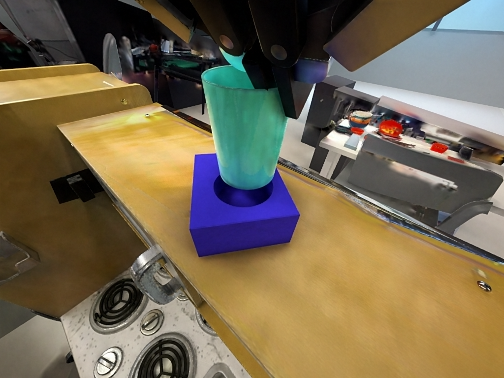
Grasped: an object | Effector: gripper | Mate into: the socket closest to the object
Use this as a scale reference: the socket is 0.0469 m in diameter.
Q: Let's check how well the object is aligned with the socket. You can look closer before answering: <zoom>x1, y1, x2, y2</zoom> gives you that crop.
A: <zoom>120, 30, 340, 250</zoom>
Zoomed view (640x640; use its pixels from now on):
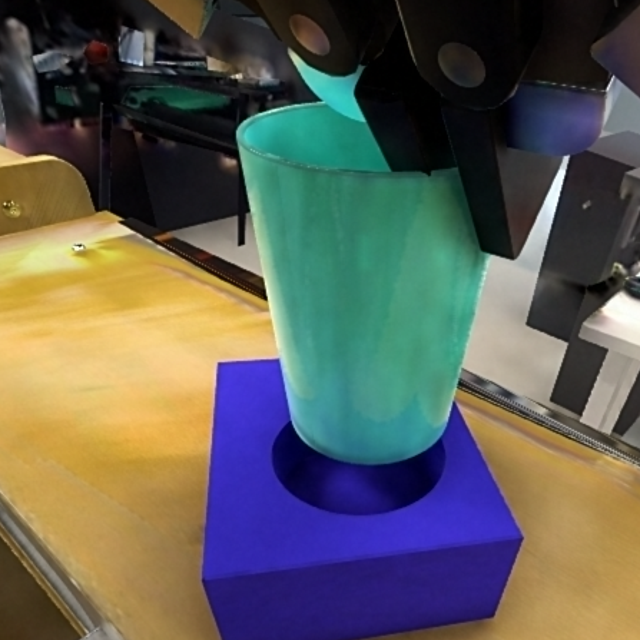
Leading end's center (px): [370, 412]
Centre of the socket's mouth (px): [359, 450]
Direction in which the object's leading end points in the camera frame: [-0.03, 0.71, 0.71]
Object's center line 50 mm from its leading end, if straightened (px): [377, 214]
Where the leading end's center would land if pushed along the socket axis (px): [369, 434]
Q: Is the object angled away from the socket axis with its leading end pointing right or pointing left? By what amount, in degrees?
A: Right, 1.0°
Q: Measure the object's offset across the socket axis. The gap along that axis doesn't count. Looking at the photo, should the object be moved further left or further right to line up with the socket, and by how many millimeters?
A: Further left, 2.5 mm
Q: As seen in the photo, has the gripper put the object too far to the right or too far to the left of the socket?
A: It has put it too far to the right.
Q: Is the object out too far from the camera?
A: Yes
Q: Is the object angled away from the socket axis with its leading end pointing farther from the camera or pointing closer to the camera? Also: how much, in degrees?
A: Farther, 2.0°
